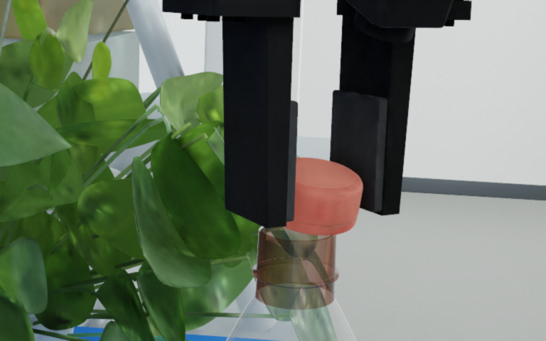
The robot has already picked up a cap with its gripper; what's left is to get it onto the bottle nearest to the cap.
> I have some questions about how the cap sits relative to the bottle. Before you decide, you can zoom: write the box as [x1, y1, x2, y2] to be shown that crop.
[240, 130, 410, 300]
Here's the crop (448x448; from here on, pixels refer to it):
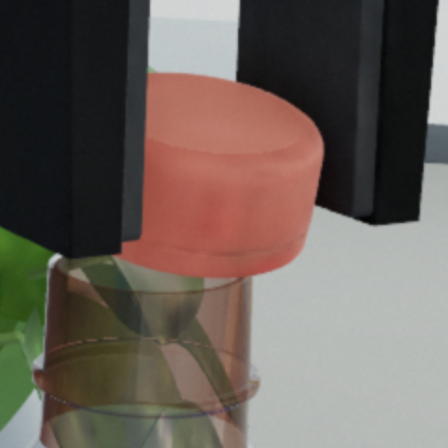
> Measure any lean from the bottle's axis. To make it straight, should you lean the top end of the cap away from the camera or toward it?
away
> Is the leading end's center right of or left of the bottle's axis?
right
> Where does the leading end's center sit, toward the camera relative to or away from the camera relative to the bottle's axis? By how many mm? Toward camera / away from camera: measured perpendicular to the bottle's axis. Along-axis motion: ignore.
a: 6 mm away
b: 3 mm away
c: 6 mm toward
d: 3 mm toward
d
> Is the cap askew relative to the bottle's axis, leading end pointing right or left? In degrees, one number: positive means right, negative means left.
-6
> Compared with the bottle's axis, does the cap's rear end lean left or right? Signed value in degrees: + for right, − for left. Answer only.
6
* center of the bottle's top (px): (150, 266)
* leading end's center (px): (184, 225)
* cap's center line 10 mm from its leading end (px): (196, 150)
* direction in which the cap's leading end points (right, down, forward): [-0.13, 0.92, 0.37]
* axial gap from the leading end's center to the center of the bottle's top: 6 mm
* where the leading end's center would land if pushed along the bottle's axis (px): (182, 274)
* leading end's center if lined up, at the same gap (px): (153, 218)
